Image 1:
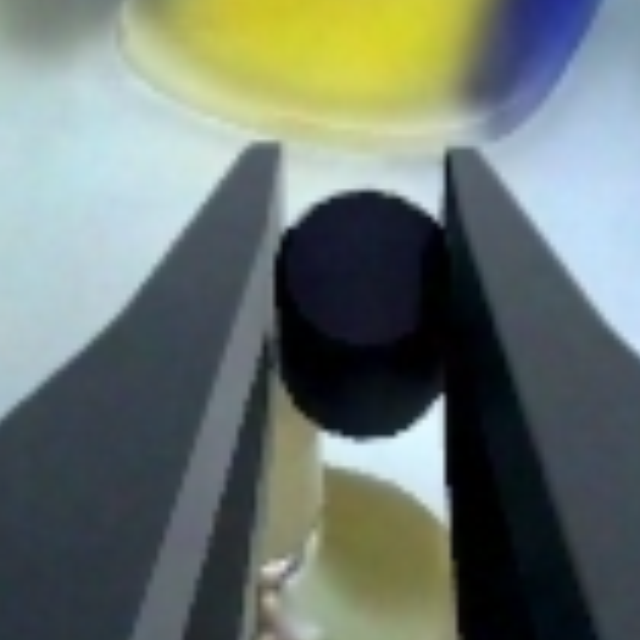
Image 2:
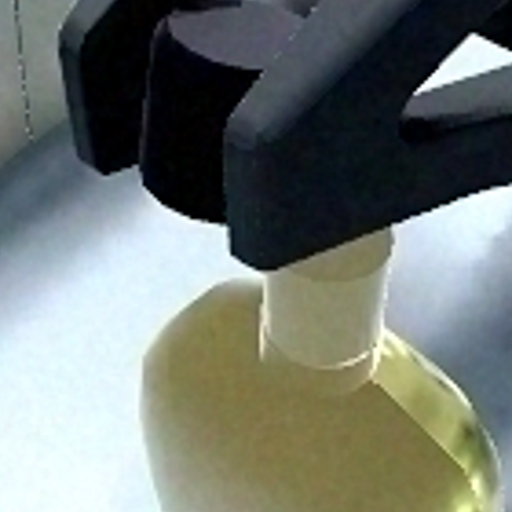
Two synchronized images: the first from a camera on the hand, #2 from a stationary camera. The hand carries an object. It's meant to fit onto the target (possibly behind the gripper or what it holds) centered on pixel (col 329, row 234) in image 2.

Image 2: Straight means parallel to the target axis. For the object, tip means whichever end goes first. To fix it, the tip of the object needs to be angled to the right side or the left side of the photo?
It needs to be angled to the right side.
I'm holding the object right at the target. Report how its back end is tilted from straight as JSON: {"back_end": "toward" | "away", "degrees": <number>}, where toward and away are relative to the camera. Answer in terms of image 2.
{"back_end": "away", "degrees": 9}
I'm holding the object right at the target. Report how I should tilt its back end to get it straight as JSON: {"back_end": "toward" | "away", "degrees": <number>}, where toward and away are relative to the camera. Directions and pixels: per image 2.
{"back_end": "toward", "degrees": 9}
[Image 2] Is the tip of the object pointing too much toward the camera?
Yes
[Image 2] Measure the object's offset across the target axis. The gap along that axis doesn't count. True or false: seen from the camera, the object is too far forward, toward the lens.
False
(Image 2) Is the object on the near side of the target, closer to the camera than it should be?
No
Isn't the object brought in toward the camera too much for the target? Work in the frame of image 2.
No
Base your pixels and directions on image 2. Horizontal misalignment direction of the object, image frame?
left
